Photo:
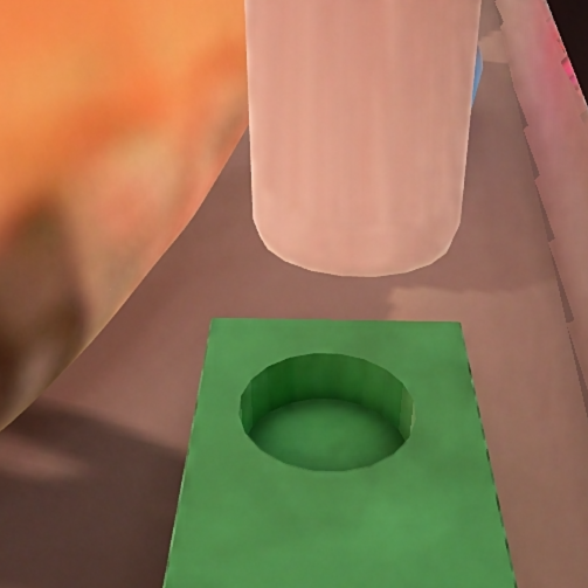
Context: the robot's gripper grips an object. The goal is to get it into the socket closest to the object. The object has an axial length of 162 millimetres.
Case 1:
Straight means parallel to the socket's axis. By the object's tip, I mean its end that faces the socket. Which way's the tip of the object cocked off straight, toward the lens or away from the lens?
Toward
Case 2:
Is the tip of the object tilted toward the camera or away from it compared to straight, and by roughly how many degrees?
Toward the camera, 4°
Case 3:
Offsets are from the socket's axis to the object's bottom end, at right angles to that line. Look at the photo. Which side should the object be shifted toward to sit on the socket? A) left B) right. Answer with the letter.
A
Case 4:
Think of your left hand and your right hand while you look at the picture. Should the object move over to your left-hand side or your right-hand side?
It should move over to the left-hand side.
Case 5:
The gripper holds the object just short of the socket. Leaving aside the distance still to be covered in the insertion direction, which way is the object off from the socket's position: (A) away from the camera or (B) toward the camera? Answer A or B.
B
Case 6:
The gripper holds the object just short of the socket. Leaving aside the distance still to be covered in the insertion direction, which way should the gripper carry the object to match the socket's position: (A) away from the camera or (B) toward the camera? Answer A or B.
A
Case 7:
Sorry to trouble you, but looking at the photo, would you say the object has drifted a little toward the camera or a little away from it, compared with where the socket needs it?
toward
